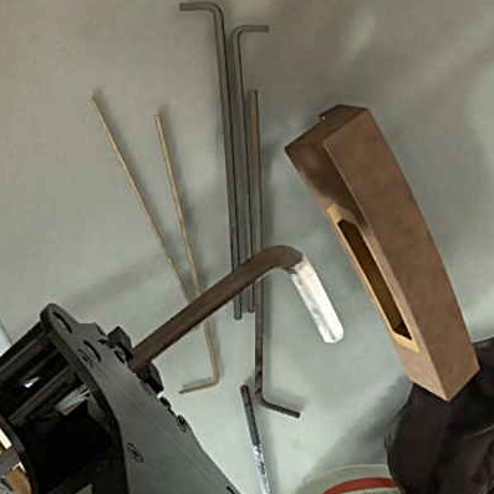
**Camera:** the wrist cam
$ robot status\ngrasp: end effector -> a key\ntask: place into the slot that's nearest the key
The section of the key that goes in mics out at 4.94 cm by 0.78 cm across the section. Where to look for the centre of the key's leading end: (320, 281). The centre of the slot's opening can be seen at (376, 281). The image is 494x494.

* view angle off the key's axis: 77.8°
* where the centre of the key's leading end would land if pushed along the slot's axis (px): (339, 265)

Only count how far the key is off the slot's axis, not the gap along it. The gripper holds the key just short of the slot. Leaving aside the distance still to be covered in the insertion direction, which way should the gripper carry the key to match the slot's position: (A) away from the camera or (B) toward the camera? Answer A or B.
B

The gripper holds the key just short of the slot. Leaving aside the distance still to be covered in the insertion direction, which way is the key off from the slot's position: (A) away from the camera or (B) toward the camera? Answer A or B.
A

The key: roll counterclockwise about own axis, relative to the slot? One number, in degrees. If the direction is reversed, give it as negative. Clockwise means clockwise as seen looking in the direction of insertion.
-1.5

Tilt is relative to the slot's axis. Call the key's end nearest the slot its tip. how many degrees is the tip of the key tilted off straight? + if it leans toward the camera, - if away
+6.0°

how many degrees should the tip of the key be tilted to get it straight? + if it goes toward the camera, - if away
-6.0°

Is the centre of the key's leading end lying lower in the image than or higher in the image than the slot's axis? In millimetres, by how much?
higher, 13.5 mm

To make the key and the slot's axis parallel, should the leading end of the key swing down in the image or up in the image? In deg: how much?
up, 3.3°

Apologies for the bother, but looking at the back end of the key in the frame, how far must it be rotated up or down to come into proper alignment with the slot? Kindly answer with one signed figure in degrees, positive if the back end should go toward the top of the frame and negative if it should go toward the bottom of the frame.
-3.3°
